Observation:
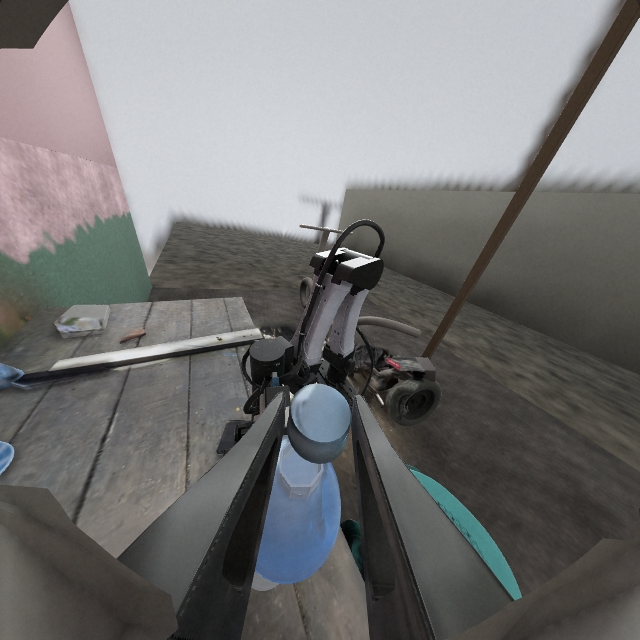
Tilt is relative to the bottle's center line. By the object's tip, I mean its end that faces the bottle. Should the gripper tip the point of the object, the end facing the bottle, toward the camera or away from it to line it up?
Toward the camera
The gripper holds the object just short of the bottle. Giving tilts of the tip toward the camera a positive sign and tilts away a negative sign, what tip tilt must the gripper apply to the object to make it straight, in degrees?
+7°
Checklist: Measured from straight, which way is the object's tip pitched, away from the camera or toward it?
The tip is pitched 7° away from the camera.
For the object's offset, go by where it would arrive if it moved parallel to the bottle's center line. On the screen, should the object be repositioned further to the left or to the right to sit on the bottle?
It should be repositioned further to the left.
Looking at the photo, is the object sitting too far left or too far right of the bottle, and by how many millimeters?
Too far right, 4 mm
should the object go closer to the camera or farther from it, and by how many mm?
closer to the camera, 4 mm
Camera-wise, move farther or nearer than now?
Nearer
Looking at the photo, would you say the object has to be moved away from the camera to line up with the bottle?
No
